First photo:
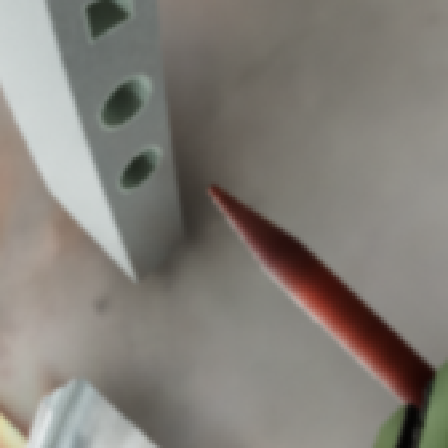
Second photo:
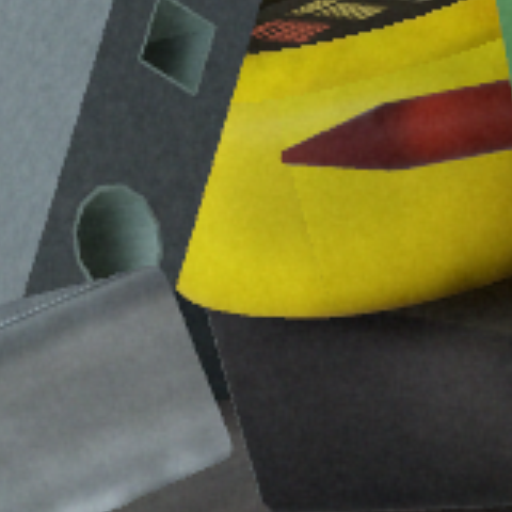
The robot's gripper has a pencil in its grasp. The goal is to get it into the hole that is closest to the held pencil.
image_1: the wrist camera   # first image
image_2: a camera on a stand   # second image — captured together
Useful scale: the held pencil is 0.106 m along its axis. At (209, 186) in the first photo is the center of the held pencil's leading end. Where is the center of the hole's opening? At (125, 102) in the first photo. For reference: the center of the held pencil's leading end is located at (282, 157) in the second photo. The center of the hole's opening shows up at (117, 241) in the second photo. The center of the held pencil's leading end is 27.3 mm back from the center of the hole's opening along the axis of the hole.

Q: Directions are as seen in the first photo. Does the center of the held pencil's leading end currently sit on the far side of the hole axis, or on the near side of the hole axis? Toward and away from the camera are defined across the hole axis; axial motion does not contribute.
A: Near side

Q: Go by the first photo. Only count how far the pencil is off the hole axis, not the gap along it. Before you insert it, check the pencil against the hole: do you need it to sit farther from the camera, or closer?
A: Farther

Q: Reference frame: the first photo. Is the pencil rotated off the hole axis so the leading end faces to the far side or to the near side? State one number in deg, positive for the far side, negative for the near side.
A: -1

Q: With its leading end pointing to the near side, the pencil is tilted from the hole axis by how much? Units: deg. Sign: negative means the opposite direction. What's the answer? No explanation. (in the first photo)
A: +1
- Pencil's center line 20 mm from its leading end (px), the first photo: (295, 267)
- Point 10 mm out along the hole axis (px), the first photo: (158, 132)
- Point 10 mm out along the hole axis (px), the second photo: (179, 229)
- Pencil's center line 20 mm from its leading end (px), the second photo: (410, 133)
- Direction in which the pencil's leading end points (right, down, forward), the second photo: [-0.65, 0.11, 0.75]
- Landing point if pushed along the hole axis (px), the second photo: (113, 192)
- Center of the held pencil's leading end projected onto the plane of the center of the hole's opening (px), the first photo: (111, 94)
